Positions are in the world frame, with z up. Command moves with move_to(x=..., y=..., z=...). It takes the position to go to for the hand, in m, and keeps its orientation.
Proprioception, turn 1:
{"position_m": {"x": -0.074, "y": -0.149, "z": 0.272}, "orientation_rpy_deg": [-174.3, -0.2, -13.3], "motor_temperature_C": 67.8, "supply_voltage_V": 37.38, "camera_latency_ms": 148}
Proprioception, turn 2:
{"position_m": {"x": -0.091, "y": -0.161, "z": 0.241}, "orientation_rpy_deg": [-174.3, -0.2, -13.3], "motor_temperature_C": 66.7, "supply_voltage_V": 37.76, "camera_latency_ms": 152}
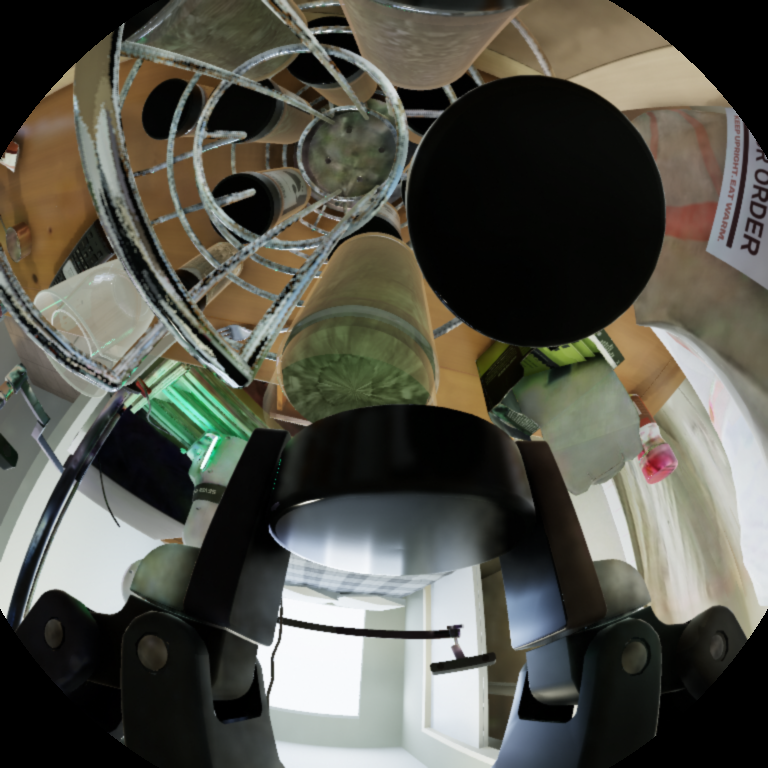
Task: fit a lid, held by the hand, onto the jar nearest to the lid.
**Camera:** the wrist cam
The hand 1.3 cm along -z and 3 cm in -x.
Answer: move_to(x=-0.121, y=-0.161, z=0.228)
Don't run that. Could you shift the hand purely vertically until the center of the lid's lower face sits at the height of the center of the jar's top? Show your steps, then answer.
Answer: Now at {"x": -0.091, "y": -0.161, "z": 0.241}
Move by {"x": 0.000, "y": 0.000, "z": -0.027}
x: -0.091 + 0.000 = -0.091
y: -0.161 + 0.000 = -0.161
z: 0.241 - 0.027 = 0.214
Answer: move_to(x=-0.091, y=-0.161, z=0.214)
